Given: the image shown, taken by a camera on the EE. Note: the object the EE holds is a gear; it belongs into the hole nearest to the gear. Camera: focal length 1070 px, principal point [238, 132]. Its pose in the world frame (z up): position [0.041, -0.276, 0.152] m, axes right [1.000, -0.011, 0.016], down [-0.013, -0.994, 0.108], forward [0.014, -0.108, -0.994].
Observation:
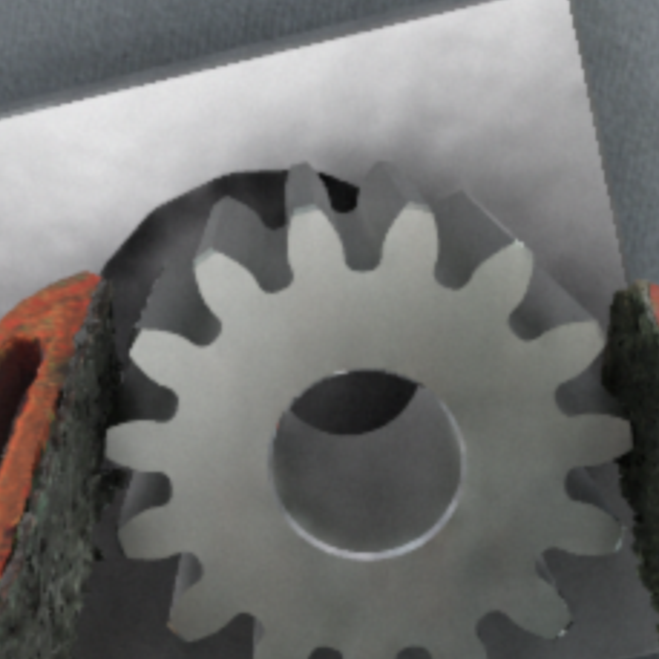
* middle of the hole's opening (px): [276, 363]
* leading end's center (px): [346, 362]
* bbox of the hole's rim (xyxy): [78, 169, 471, 550]
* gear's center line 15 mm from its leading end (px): [357, 417]
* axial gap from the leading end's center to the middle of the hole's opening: 15.1 mm
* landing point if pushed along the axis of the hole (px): [331, 321]
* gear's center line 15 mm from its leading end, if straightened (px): [366, 417]
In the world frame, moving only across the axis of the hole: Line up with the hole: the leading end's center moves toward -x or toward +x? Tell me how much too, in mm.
-x, 6.5 mm
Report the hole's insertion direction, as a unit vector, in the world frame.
[0.00, 0.00, -1.00]
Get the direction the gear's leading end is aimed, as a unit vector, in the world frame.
[0.05, 0.00, -1.00]
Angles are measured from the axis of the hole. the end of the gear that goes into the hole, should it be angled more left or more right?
left
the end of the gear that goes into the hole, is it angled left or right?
right
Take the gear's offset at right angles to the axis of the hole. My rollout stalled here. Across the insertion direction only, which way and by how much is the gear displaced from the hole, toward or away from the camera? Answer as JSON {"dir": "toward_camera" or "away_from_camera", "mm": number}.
{"dir": "toward_camera", "mm": 3.4}
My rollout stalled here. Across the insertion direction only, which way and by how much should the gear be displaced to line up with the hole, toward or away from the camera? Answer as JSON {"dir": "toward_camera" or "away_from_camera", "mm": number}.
{"dir": "away_from_camera", "mm": 3.4}
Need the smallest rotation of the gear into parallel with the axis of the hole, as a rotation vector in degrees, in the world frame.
[0, 3, 0]
